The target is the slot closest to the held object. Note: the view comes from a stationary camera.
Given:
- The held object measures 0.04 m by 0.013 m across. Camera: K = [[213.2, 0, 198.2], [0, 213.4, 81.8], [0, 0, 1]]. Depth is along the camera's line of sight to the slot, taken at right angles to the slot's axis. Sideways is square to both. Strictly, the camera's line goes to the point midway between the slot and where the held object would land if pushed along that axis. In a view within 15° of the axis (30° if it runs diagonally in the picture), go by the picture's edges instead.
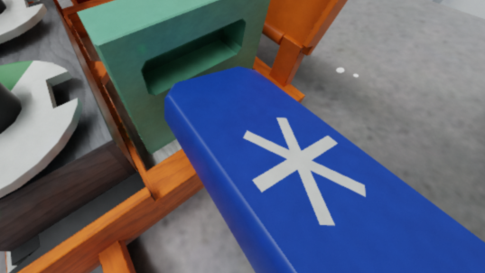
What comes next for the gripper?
Swing the held object's tail end 9.5° further from the camera, pivoting on its leading end. Turn it 12.3° anticlockwise, as seen from its tail end. Move the held object 5.4 mm to the right and 6.1 mm nearer to the camera. Then push it straight in.
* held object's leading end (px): x=206, y=84
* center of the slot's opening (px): x=199, y=56
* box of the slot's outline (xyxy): [138, 16, 247, 98]
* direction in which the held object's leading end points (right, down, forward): [-0.50, -0.55, 0.67]
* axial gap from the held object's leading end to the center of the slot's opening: 7.5 mm
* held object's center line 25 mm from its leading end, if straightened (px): x=249, y=132
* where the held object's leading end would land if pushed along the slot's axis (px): x=195, y=72
